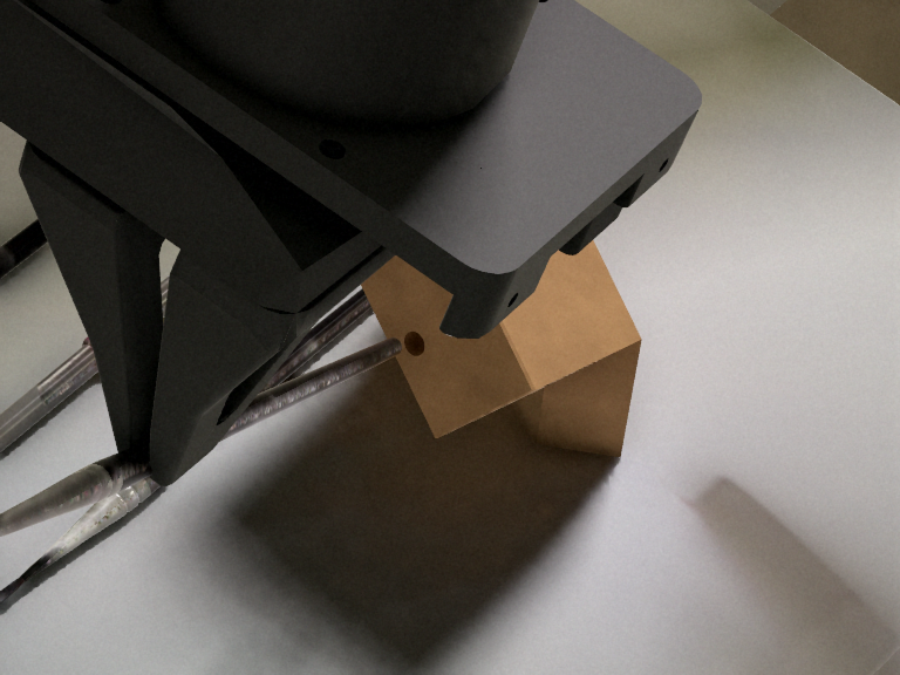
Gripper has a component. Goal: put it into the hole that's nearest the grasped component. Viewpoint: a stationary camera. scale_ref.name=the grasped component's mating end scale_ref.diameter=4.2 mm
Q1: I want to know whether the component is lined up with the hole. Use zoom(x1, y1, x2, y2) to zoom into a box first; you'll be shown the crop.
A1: zoom(290, 240, 460, 410)
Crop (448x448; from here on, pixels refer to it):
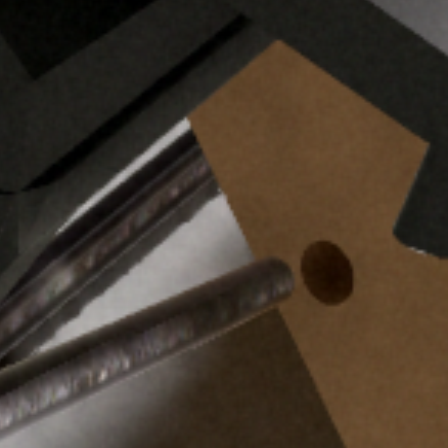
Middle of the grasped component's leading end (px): [280, 277]
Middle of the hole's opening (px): [327, 272]
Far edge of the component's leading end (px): [260, 285]
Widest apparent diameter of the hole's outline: 67 px
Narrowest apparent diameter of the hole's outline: 50 px
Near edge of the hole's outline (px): [350, 262]
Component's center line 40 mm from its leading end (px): [61, 377]
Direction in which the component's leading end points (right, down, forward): [0.37, -0.17, 0.91]
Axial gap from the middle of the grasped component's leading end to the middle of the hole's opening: 7 mm
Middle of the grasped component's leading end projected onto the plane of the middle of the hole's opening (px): [338, 251]
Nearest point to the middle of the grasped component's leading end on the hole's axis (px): [268, 298]
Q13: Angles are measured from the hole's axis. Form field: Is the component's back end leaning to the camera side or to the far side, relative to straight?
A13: The back end leans 17° to the camera side.
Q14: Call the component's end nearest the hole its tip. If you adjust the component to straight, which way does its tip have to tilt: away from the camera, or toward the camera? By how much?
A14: Toward the camera, 17 degrees
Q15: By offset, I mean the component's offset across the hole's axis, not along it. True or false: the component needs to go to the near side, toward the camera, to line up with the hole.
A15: False
